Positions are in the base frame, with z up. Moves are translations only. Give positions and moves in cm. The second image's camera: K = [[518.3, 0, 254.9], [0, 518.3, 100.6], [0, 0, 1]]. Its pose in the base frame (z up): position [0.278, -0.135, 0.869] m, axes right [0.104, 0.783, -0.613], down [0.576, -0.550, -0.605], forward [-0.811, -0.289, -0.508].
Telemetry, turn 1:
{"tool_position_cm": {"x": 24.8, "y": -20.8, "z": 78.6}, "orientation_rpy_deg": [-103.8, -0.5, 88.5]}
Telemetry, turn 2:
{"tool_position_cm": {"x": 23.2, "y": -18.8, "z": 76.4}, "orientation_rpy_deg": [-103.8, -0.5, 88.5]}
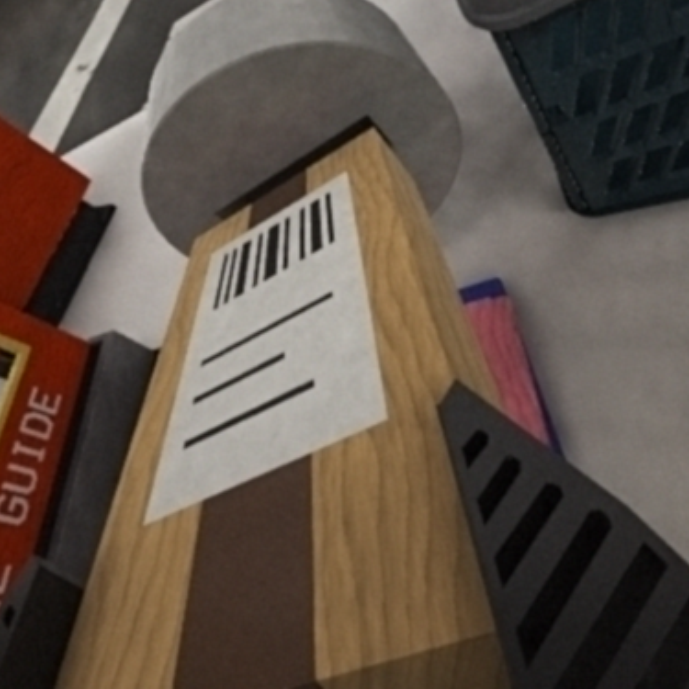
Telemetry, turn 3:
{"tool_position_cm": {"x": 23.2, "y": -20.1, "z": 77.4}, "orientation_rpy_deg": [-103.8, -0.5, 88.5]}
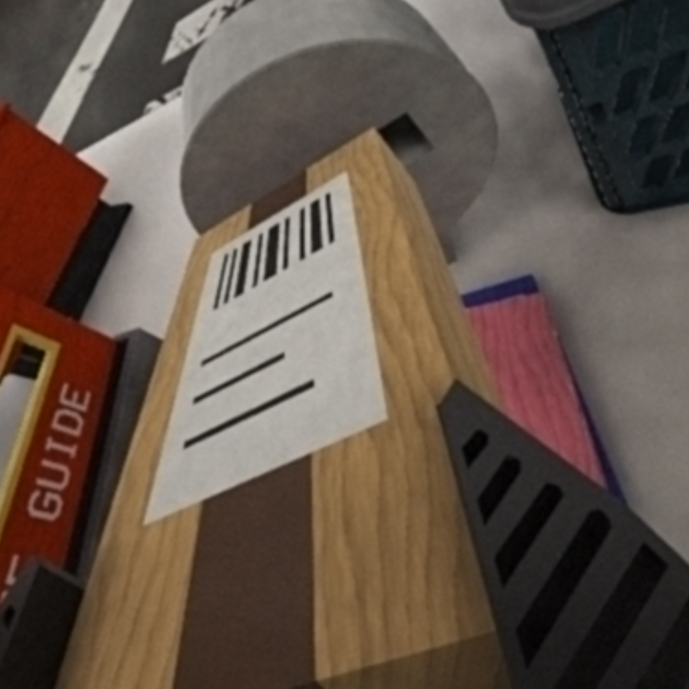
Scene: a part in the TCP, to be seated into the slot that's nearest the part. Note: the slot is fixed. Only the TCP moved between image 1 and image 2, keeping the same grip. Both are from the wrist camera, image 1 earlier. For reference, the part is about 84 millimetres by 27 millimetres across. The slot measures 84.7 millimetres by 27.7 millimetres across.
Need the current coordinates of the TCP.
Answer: {"x": 23.2, "y": -20.1, "z": 77.4}
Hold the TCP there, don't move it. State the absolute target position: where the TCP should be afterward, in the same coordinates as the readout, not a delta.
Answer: {"x": 23.2, "y": -20.1, "z": 77.4}
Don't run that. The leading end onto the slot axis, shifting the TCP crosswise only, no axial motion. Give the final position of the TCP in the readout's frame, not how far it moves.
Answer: {"x": 23.2, "y": -19.2, "z": 74.4}
